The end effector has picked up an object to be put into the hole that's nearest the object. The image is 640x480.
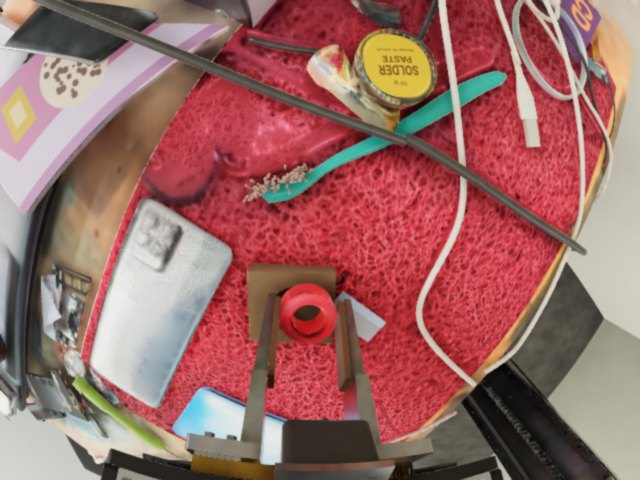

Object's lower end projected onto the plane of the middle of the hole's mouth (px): (305, 304)
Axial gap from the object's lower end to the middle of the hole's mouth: 5.1 mm
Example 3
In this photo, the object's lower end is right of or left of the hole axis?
Right
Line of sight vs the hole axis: 26°
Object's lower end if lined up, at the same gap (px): (296, 315)
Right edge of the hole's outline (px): (322, 311)
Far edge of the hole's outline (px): (296, 334)
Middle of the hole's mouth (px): (296, 311)
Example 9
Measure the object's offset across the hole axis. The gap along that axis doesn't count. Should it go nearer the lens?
No
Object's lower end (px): (305, 308)
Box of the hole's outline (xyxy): [269, 286, 322, 333]
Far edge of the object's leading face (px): (305, 331)
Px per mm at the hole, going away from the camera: 1.5
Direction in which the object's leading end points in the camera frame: [-0.14, -0.20, 0.97]
